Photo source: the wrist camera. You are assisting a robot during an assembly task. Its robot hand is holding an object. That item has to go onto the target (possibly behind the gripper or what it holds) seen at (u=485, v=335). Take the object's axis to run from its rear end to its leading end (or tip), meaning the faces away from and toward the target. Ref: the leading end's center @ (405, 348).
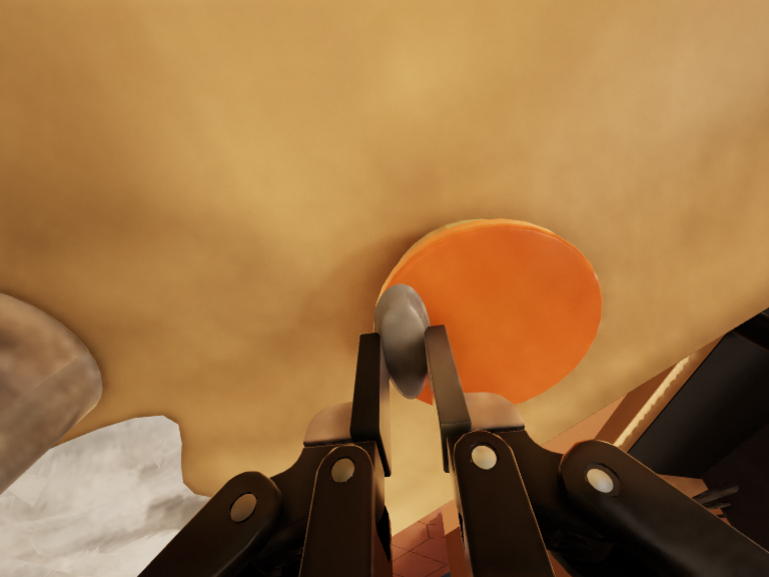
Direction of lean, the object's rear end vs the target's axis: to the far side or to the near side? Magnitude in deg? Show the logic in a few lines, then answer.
If it were straight, the object would be seen about 39° from end-on
It's seen about 39° from end-on
Its rear end leans 39 - 39 = 0°
Answer: 0°
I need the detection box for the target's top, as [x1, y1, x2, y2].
[373, 225, 603, 412]
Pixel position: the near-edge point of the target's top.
(464, 230)
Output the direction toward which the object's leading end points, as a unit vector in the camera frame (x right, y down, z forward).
[0.01, -0.47, 0.88]
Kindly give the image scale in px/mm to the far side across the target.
2.3
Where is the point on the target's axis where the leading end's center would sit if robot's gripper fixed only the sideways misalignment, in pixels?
(487, 339)
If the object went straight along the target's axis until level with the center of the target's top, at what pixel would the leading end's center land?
(405, 344)
